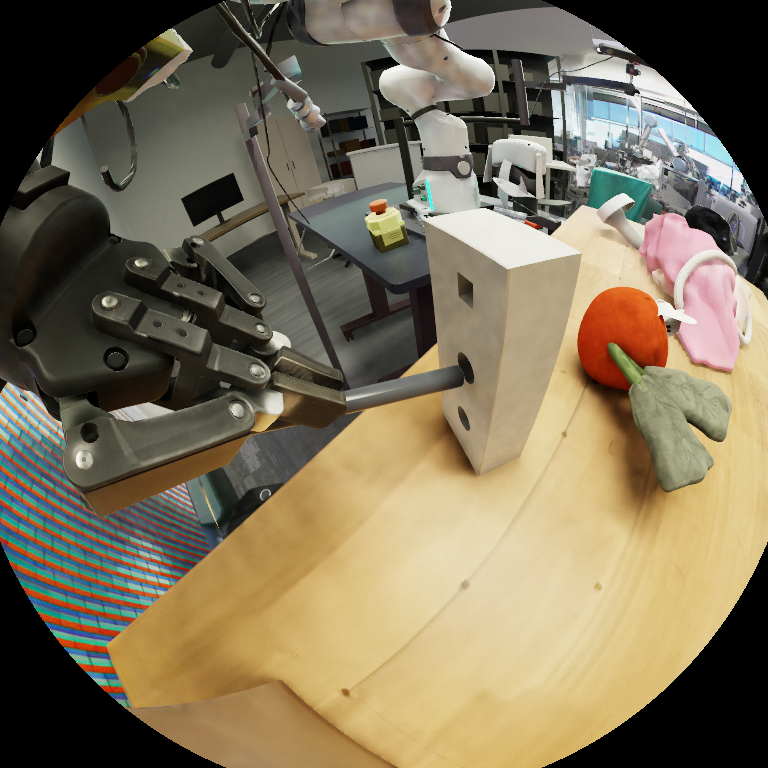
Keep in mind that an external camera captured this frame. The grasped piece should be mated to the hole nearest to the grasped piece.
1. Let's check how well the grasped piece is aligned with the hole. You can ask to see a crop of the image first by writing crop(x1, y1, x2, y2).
crop(370, 320, 490, 440)
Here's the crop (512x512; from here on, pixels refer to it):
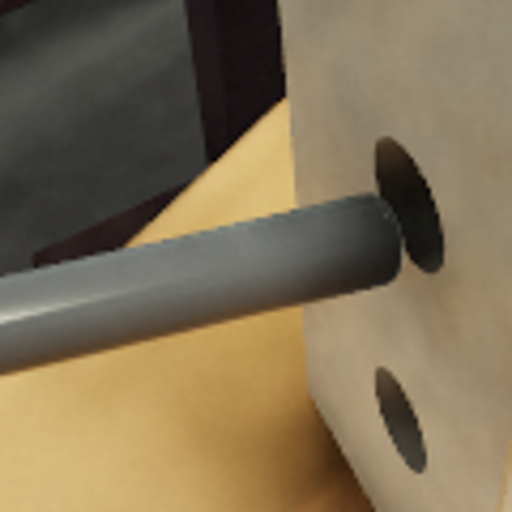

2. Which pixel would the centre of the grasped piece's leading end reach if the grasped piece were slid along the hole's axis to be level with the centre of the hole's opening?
(409, 228)

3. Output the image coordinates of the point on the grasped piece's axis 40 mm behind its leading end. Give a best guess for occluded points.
(58, 314)

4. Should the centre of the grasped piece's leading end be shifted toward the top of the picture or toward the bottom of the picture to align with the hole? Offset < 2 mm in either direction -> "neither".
Up

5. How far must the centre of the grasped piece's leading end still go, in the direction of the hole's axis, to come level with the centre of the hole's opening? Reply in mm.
2 mm

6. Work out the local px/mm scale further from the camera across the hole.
2.9

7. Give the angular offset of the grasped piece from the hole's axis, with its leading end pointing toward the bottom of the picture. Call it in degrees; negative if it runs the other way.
7

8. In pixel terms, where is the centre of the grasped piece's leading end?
(390, 235)

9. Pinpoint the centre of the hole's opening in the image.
(408, 206)

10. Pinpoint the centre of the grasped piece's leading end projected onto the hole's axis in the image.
(389, 213)

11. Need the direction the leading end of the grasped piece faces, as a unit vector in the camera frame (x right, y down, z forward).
[0.97, -0.23, 0.06]
